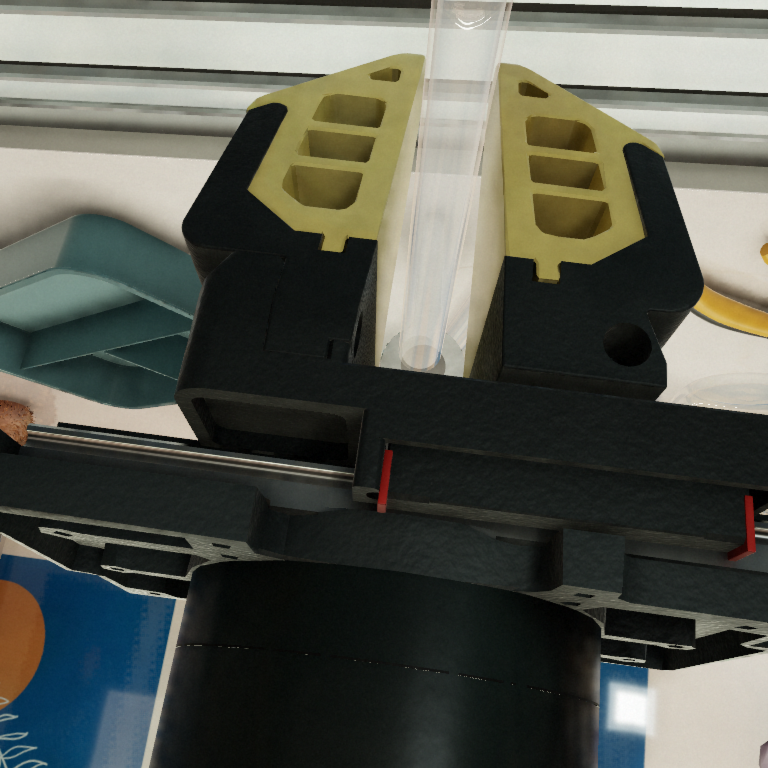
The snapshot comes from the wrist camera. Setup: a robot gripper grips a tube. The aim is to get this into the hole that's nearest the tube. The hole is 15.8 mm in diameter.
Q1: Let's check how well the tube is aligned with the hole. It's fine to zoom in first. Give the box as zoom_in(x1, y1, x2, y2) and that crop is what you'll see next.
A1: zoom_in(320, 280, 510, 470)
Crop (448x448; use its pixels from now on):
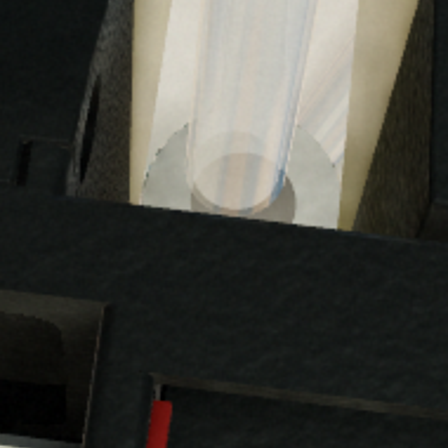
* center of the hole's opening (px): [243, 202]
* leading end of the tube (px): [235, 170]
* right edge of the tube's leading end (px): [284, 179]
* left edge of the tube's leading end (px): [186, 160]
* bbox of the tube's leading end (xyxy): [185, 125, 285, 216]
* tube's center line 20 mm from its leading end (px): [244, 105]
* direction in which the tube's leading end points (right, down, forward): [-0.02, 0.37, 0.93]
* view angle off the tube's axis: 24.3°
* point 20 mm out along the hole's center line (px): [252, 158]
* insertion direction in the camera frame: [-0.02, 0.29, 0.96]
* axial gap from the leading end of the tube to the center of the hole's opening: 26 mm
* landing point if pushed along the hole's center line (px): [224, 226]

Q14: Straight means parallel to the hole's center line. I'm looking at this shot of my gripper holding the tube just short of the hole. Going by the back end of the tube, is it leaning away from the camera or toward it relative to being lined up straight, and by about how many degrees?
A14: Away from the camera, 5.0°

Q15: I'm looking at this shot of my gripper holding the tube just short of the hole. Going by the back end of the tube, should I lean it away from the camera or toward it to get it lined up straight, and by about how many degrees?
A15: Toward the camera, 5.0°

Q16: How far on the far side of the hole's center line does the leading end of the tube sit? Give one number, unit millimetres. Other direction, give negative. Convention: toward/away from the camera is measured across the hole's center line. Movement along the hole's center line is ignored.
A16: -4

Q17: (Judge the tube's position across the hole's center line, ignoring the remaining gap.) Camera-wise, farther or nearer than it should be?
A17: Nearer
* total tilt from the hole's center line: 5.1°
